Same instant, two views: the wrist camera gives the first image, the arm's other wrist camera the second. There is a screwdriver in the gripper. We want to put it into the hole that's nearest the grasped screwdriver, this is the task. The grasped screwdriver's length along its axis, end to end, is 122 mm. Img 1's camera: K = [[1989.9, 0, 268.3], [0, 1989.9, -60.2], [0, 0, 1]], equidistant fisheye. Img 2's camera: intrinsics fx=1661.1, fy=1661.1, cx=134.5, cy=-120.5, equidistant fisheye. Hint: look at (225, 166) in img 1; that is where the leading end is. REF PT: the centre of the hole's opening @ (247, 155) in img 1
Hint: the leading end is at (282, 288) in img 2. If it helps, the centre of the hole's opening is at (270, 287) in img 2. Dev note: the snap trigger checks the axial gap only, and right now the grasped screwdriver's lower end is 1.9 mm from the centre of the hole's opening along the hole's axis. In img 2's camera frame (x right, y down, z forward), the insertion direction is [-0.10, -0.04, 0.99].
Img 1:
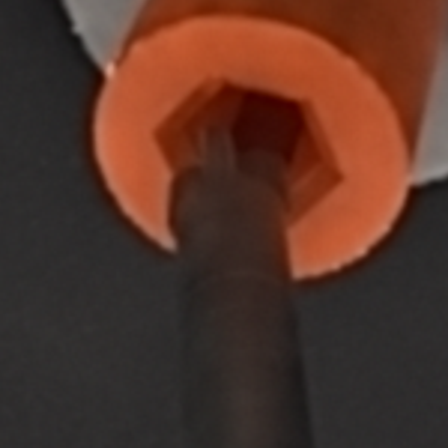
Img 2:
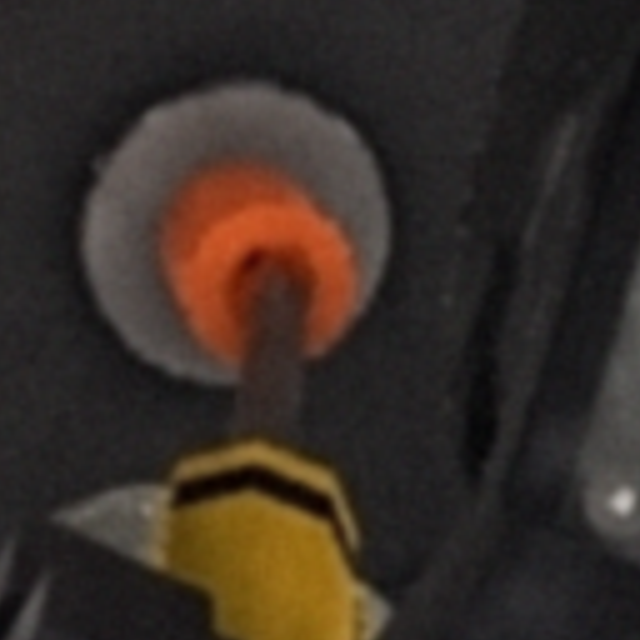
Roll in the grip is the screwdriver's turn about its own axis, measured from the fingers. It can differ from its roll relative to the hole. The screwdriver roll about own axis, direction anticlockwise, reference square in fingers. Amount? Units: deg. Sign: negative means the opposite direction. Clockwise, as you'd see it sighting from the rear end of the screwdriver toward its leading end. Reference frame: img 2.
1

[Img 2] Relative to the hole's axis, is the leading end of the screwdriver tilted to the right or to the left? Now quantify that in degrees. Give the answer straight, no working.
right, 13°

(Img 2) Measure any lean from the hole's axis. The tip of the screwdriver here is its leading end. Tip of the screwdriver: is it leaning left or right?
Right.

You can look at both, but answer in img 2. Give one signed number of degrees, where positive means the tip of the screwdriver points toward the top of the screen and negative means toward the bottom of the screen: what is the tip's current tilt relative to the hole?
11

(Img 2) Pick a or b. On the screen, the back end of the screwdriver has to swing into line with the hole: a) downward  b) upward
b

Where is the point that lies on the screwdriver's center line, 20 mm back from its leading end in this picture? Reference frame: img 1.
(234, 283)

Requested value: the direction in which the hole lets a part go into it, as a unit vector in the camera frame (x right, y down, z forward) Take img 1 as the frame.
[0.20, -0.49, 0.85]

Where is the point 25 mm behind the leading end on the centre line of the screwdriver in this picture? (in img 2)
(272, 367)

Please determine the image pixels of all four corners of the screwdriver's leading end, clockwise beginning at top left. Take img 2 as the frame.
(271, 260), (313, 279), (292, 316), (250, 297)

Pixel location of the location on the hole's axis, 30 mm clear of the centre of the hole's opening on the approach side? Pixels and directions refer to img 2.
(308, 344)

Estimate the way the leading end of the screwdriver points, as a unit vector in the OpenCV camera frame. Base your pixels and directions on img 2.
[0.14, -0.23, 0.96]

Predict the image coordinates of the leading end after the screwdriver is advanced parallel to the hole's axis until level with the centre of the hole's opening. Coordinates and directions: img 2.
(279, 285)

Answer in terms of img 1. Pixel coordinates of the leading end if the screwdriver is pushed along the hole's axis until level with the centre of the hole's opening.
(230, 153)
